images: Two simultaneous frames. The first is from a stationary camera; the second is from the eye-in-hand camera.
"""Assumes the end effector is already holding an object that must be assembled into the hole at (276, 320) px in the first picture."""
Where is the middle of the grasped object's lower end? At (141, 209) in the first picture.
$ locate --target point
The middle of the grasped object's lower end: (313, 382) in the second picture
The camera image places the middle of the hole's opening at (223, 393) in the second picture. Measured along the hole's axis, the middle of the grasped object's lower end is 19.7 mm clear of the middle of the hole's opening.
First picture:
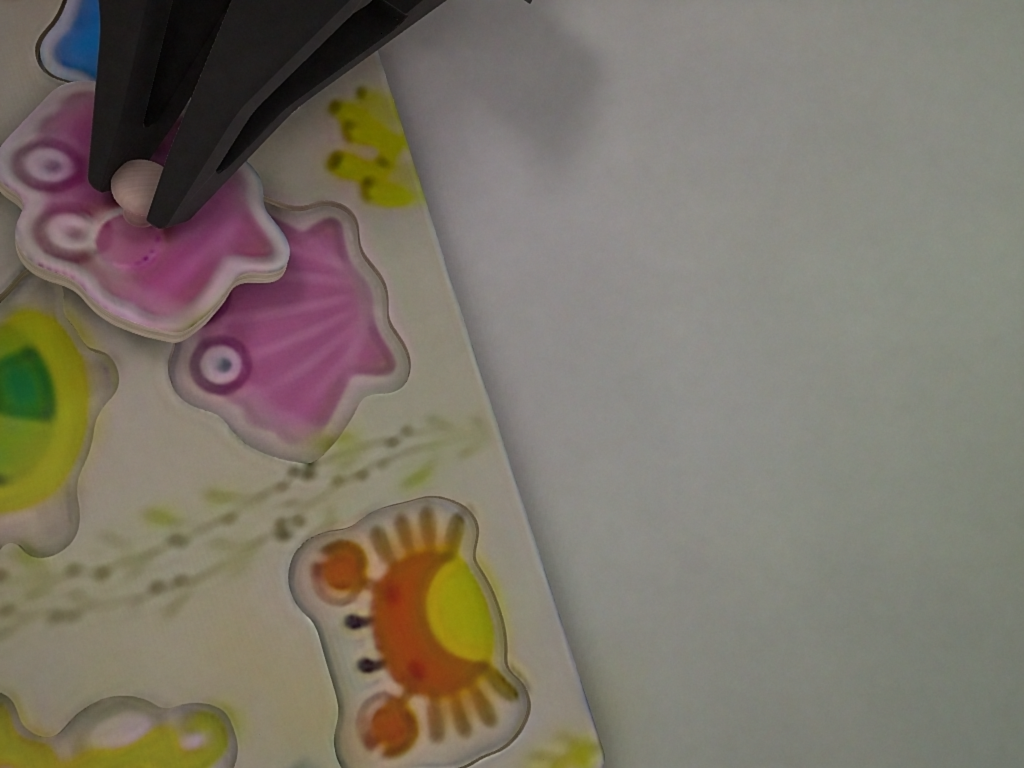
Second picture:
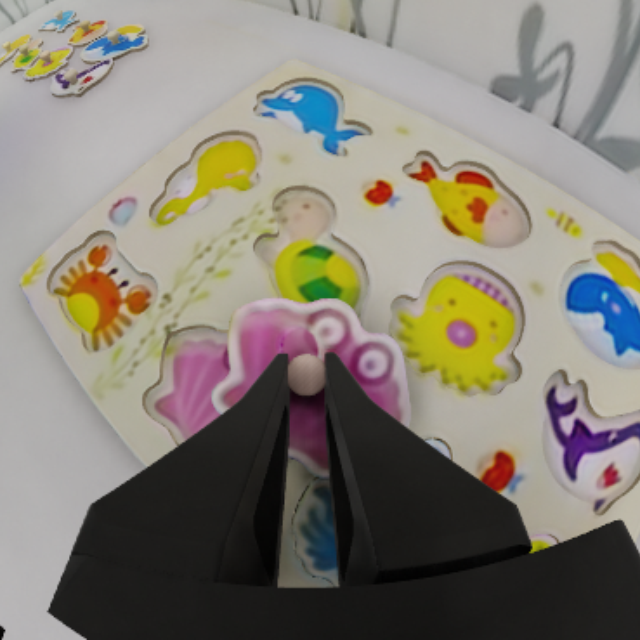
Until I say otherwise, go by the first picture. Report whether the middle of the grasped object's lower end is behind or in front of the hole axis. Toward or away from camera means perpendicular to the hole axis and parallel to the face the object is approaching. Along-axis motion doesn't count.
behind

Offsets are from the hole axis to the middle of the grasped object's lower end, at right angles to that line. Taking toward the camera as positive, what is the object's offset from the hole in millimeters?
-21.6 mm

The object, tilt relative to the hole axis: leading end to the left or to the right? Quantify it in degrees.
11° left

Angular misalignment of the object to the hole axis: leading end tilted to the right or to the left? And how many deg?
11° left

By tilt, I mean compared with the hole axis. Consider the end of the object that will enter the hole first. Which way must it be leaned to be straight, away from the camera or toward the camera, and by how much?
Away from the camera, 17°

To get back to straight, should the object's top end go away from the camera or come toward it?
Toward

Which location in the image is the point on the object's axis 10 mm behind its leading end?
(144, 178)

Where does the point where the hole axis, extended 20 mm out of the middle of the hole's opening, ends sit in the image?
(277, 294)

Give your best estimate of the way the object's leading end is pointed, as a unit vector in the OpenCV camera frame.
[-0.34, 0.50, 0.79]

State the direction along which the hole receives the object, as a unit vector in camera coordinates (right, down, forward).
[-0.22, 0.22, 0.95]

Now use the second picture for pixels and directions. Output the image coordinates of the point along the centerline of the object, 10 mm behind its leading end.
(314, 386)

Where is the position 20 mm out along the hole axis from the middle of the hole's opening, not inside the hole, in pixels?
(209, 382)

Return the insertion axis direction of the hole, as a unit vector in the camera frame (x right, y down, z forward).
[0.04, 0.58, 0.82]

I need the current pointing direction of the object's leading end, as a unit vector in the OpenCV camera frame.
[-0.01, 0.26, 0.96]

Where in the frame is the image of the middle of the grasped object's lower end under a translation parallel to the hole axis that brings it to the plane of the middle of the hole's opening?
(314, 393)

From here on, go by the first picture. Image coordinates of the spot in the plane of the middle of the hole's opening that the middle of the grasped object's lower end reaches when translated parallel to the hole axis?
(150, 241)
